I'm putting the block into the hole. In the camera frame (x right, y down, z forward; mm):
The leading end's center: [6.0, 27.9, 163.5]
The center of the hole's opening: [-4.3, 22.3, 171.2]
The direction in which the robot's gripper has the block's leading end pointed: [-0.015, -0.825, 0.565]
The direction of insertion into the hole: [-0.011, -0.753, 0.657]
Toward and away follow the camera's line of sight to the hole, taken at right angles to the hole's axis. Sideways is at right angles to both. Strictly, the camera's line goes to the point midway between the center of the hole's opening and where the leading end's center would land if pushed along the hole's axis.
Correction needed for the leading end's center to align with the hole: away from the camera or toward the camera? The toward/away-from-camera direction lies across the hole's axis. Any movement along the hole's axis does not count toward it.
away
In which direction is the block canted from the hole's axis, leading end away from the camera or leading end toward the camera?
toward
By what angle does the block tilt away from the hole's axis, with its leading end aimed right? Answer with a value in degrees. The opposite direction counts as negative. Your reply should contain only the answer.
0
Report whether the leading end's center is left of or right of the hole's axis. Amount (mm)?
right, 10.2 mm
